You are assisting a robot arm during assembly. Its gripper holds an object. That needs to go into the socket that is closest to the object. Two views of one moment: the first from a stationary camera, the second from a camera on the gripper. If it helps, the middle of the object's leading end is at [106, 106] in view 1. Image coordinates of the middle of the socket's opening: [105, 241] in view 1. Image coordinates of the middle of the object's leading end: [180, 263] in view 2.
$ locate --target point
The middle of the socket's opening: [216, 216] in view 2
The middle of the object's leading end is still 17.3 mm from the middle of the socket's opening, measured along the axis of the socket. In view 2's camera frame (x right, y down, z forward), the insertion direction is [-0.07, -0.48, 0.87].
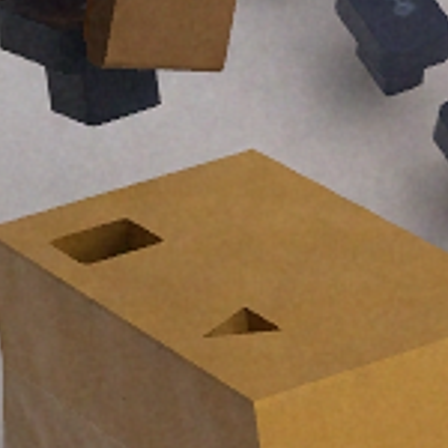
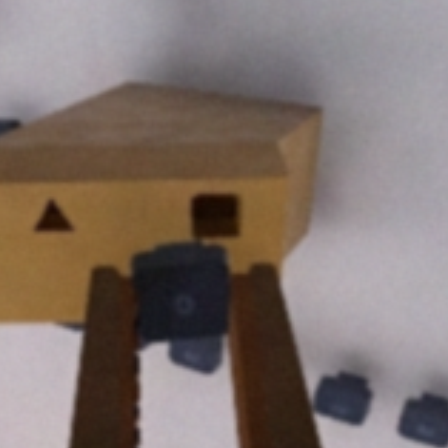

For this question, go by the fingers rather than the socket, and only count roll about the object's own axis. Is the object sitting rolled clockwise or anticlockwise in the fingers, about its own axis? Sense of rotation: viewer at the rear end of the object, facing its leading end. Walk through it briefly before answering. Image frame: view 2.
Across its leading end, its midline runs from [155, 266] to [205, 260]
Square in the fingers, that would run from [155, 263] to [205, 262]
So it's rolled about 7° anticlockwise
=> Anticlockwise
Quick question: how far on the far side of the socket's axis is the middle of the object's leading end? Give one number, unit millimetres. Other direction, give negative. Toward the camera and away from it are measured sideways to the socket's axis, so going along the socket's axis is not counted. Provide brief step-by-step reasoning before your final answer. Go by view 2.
View 2: leading end at [180, 263], socket at [216, 216]
View 1: leading end at [106, 106], socket at [105, 241]
Let g be the gap along the axis, d the offset away from view 2's camera, and s the offset to the right in view 2
s ≈ -7.6 mm
In view 2 it looks 6.8 mm out along the axis: 0.51 g + 0.86 d + 0.04 s = 6.8
In view 1 it looks 13.5 mm out along the axis: 0.94 g + 0.18 d + 0.3 s = 13.5
Solving: g = 17.2 mm, d = -1.9 mm
=> -1.9
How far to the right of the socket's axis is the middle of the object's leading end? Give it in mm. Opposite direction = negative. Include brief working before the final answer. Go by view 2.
Leading end at [180, 263], socket at [216, 216]
Gap along the axis ≈ 17.3 mm
Pushed straight in, it lands at [175, 213]
Its miss has a component of 40.0 px to the left
Scale that way ≈ 5.25 px/mm
Offset = 40.0 / 5.25 = 7.6 mm
=> -7.6
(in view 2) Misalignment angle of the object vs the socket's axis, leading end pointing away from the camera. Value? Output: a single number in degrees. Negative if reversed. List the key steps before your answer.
If it were straight, the object would be seen about 34° from end-on
It's seen about 34° from end-on
Its rear end leans 34 - 34 = 0°
=> 0
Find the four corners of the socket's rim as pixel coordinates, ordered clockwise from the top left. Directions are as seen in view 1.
[45, 241], [126, 217], [166, 241], [84, 266]
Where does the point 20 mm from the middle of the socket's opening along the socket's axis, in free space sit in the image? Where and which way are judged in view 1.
[78, 61]
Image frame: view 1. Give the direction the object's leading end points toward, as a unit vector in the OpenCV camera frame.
[0.10, 0.90, 0.42]
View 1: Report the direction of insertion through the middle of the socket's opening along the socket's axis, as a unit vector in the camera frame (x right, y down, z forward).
[0.11, 0.90, 0.42]
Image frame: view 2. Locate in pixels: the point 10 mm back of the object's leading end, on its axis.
[183, 297]
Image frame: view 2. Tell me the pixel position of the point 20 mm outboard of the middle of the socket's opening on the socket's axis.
[227, 275]
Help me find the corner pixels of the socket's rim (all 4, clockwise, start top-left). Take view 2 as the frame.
[192, 195], [242, 194], [240, 237], [191, 238]
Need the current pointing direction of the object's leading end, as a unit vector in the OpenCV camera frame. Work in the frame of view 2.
[-0.07, -0.49, 0.87]
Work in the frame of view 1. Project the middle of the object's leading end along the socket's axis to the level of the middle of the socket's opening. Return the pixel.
[129, 264]
